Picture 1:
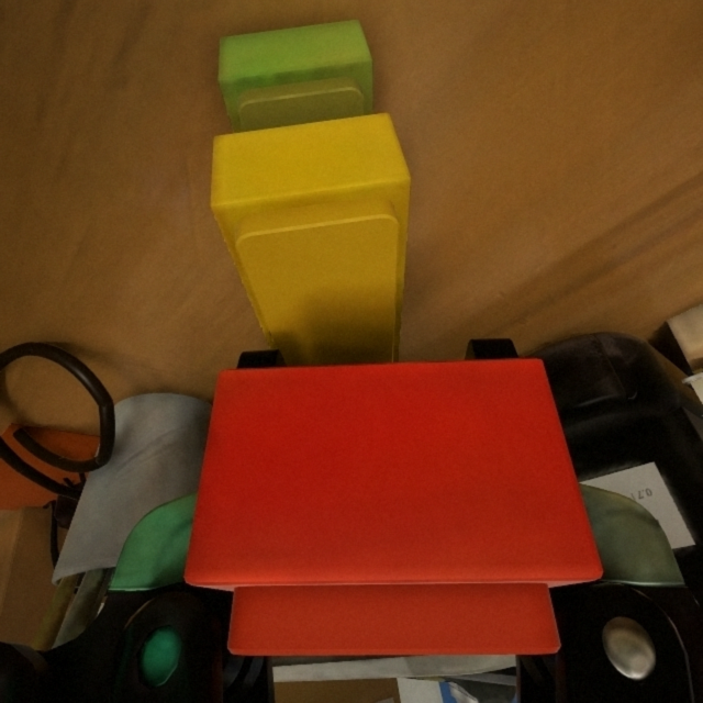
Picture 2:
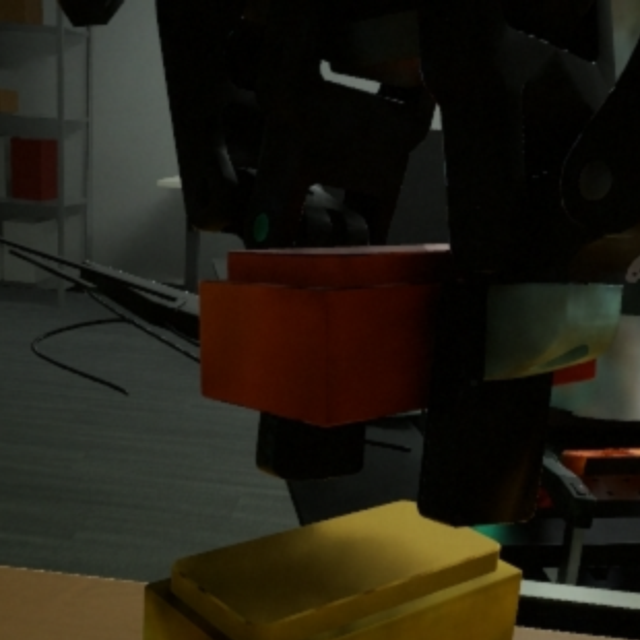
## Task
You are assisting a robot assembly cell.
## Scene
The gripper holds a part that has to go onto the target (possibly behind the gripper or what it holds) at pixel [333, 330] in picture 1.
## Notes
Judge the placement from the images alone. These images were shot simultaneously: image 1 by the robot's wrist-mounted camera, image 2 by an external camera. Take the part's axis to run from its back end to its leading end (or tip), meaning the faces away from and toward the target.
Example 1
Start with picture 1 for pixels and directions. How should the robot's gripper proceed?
Tilt the part's back end 7° right, pivoting on its leading end. Shift the part 4.7 mm left and 7.0 mm to the far side. Then push it straight on.
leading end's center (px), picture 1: [379, 460]
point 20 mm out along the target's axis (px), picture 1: [345, 417]
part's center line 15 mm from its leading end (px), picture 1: [383, 563]
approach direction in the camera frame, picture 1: [-0.13, -0.84, 0.52]
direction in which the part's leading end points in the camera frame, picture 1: [-0.01, -0.85, 0.52]
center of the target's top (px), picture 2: [343, 553]
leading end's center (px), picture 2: [406, 387]
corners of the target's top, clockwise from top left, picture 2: [162, 561], [408, 497], [509, 545], [254, 630]
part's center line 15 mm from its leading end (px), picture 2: [407, 300]
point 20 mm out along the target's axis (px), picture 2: [352, 447]
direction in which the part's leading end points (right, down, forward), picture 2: [0.01, 0.98, 0.18]
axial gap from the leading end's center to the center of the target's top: 31.2 mm
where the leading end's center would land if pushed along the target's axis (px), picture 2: [390, 554]
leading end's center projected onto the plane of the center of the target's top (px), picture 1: [353, 307]

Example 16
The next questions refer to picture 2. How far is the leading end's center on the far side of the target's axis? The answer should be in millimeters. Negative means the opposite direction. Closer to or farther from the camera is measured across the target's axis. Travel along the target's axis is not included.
1.6

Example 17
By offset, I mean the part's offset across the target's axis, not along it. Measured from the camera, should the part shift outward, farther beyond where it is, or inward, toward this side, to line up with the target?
Inward

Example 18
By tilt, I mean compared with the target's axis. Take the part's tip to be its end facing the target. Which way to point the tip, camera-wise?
Away from the camera.

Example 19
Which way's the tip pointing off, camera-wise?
Toward the camera.
